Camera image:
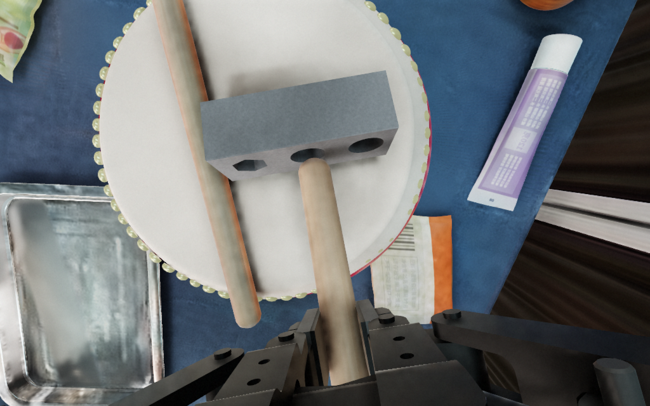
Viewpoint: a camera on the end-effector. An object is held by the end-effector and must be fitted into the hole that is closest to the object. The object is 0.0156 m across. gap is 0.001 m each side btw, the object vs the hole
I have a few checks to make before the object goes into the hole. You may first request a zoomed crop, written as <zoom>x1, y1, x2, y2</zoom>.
<zoom>240, 130, 400, 290</zoom>
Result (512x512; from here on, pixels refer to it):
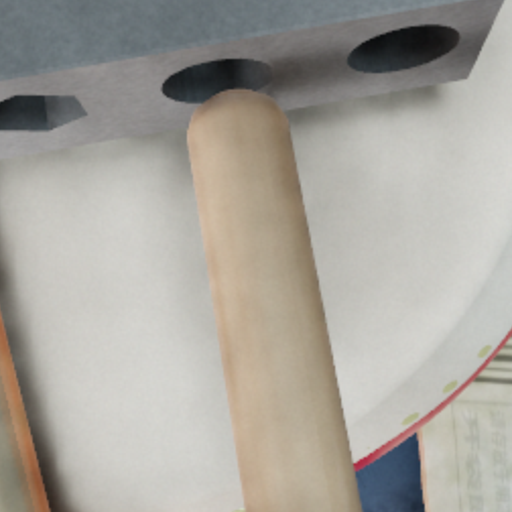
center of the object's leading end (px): x=232, y=100
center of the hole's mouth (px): x=218, y=82
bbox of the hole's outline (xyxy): [161, 58, 274, 103]
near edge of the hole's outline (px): x=214, y=60
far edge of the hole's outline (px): x=221, y=101
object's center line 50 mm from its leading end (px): x=288, y=425
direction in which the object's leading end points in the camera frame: [-0.17, -0.94, 0.29]
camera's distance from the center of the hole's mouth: 14.8 cm
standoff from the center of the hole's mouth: 3 mm
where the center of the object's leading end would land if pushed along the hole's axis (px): x=229, y=81
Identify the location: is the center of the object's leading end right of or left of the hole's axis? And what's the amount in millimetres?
right, 2 mm
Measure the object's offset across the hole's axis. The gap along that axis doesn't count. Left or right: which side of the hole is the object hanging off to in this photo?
right
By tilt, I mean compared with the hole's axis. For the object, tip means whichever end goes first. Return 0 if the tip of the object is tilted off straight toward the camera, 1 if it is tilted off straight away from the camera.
1
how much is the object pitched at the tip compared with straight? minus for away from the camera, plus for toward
-5°
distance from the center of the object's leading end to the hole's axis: 2 mm
